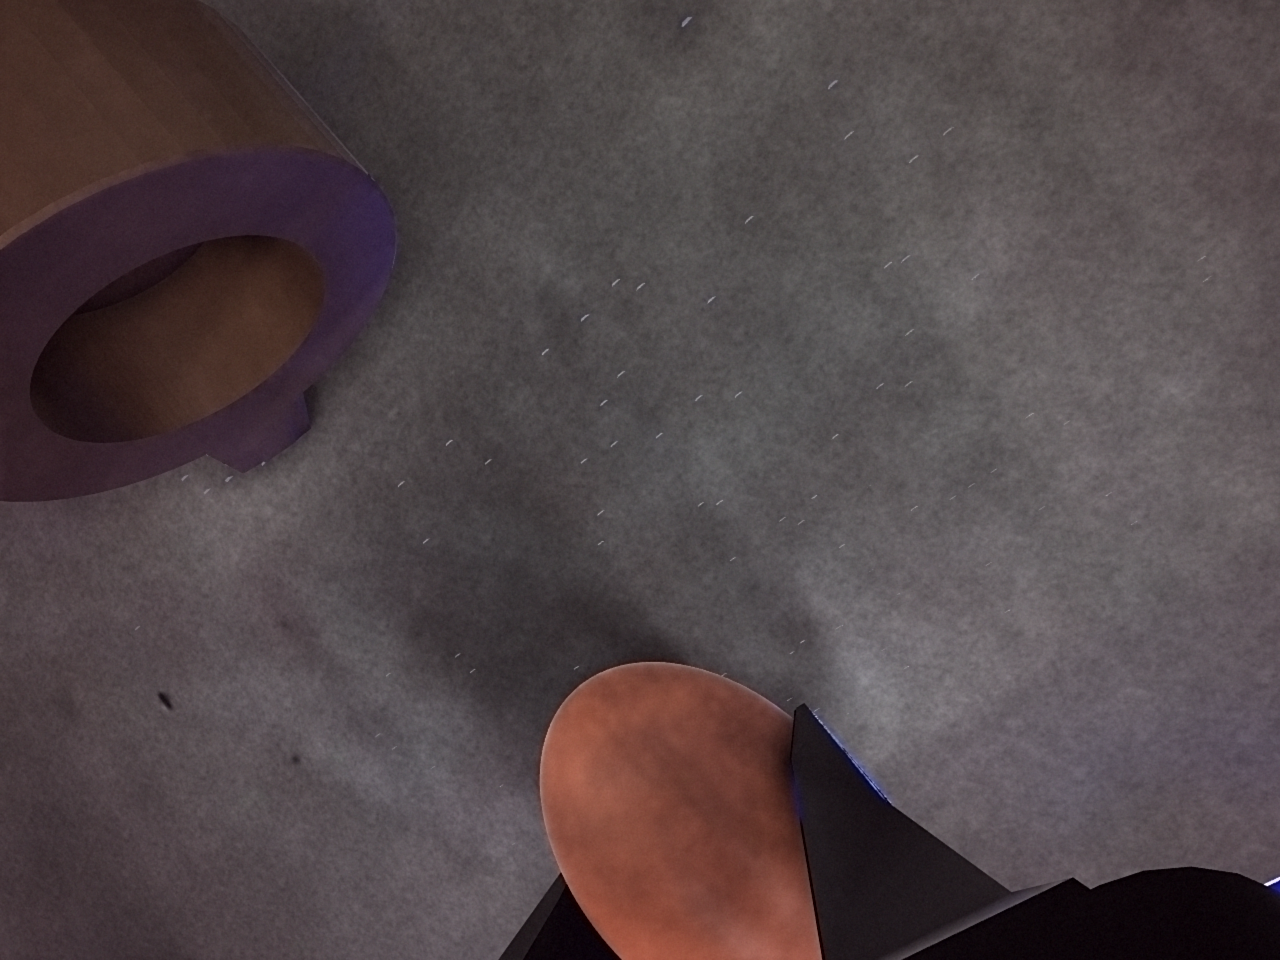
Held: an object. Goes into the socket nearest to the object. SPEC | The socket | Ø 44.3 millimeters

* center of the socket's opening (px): (195, 345)
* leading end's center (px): (568, 697)
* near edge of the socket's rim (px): (126, 273)
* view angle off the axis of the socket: 60°
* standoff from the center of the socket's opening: 77.1 mm
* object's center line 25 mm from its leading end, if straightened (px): (673, 822)
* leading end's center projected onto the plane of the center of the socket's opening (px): (261, 331)

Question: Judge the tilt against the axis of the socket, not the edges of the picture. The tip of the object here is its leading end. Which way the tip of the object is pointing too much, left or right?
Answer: It points too much to the left.

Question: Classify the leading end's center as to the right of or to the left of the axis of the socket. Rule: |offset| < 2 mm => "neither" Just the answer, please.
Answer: right

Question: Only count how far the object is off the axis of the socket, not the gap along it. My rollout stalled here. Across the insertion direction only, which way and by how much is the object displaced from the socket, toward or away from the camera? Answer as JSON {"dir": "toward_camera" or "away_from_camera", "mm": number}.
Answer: {"dir": "away_from_camera", "mm": 6.7}

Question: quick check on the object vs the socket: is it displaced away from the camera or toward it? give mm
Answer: away from the camera, 6.7 mm
